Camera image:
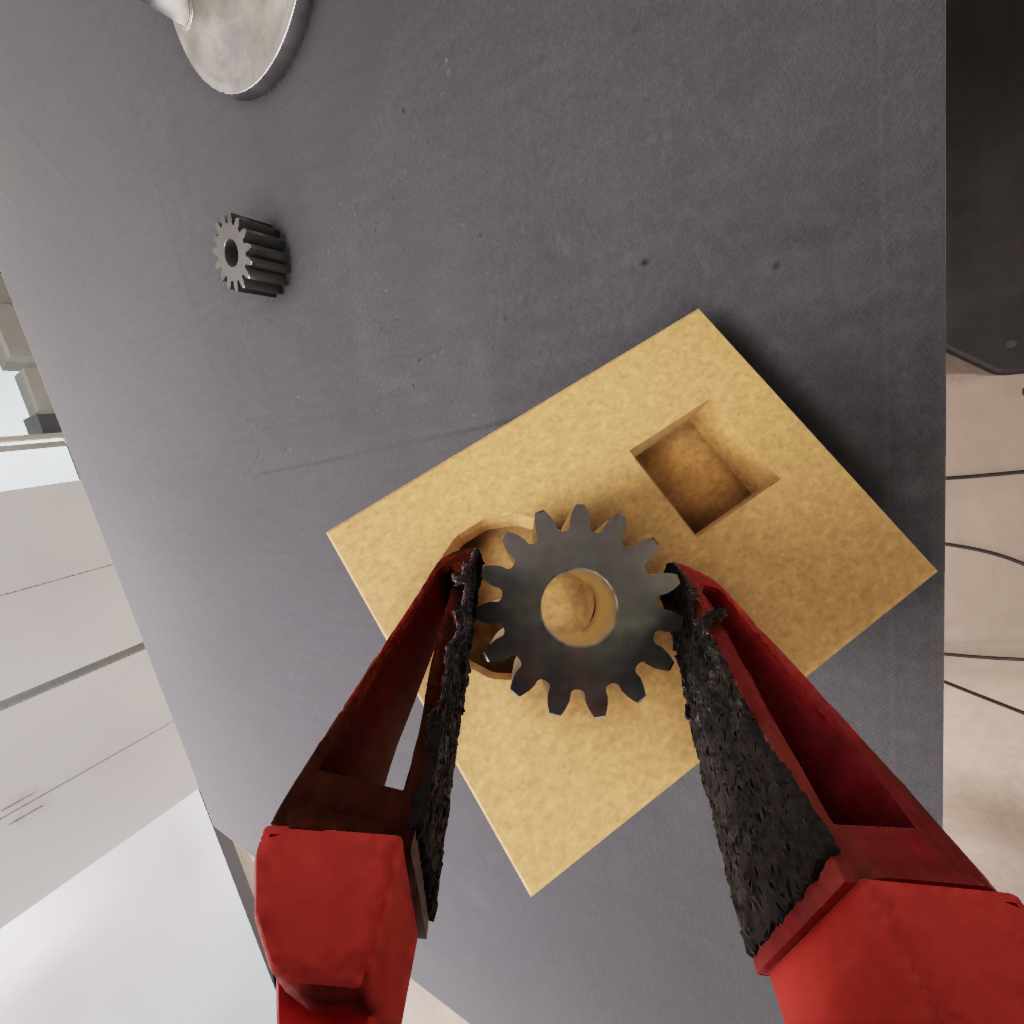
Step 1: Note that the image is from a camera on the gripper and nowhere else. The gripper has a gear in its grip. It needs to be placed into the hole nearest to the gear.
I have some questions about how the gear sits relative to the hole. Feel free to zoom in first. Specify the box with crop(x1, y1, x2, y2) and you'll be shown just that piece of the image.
crop(300, 360, 810, 870)
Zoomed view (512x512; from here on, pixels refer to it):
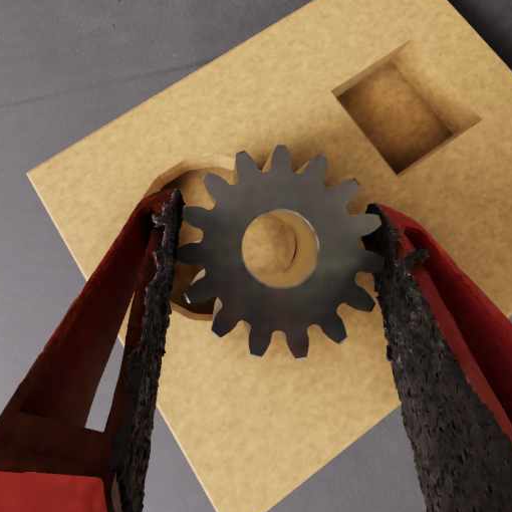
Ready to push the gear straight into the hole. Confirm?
No. Tilt the gear's back end 4 degrees up in the image, pivoting on its leading end. Shift the gear 13.9 mm left and 3.0 mm up in the image. Then guide it straight in.
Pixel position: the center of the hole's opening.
[213, 234]
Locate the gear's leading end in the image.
[267, 244]
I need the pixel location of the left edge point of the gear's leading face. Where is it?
[185, 244]
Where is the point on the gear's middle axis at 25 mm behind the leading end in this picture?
[279, 248]
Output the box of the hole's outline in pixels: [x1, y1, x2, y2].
[131, 154, 294, 321]
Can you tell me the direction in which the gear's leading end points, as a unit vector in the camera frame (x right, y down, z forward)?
[0.02, 0.19, 0.98]
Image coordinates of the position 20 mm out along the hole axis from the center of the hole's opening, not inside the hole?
[214, 228]
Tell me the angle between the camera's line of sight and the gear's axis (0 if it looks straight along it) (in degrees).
6 degrees
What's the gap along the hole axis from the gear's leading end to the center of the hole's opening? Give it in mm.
Can't tell exactly when looking along the axis: about 2 to 15 mm. A look from the side would settle it.
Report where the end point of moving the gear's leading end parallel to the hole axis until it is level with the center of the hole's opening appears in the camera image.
[264, 245]
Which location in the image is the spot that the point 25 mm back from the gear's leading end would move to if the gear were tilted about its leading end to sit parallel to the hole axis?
[283, 239]
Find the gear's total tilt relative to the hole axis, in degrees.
4 degrees
